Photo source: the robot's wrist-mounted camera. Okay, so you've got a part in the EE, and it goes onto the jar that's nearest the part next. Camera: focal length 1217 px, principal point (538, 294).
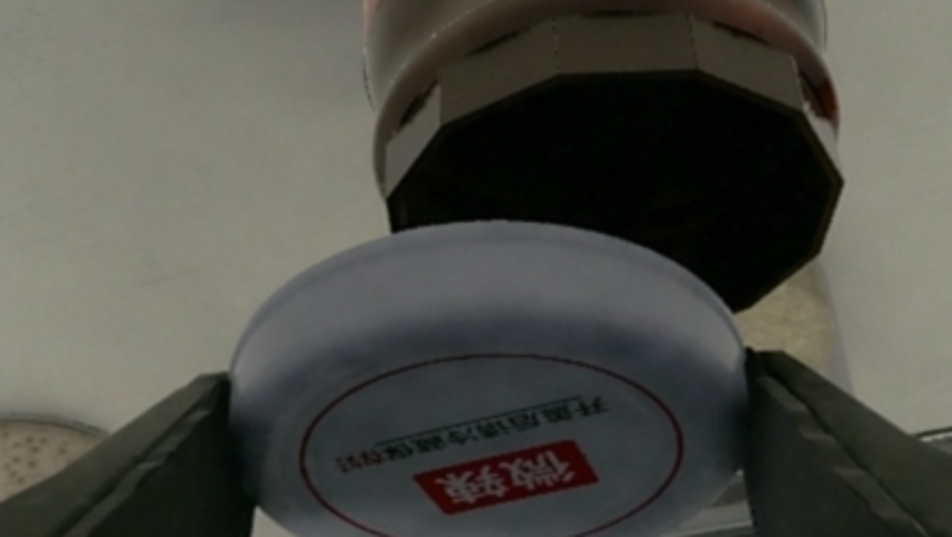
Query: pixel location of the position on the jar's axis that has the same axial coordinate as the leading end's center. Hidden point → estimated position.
(624, 329)
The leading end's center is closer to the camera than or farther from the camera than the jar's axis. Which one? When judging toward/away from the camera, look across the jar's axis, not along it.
Farther
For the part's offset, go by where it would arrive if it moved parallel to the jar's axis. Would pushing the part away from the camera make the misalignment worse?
Yes
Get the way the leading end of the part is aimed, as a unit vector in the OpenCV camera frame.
[-0.05, -0.79, 0.62]
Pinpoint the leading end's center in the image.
(490, 387)
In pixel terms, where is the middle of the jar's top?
(612, 228)
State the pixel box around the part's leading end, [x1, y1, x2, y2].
[231, 218, 744, 509]
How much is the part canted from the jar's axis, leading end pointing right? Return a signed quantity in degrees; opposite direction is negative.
0
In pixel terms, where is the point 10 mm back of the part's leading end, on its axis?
(492, 458)
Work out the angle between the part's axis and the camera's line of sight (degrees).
56
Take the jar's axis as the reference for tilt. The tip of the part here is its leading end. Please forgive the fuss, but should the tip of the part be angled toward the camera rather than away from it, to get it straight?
Yes
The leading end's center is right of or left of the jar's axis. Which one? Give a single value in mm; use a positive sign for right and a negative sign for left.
-16.5
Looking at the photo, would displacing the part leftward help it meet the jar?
No
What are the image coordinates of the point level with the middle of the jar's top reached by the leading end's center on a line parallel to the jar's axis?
(486, 289)
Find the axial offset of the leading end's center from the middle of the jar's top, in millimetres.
14.6
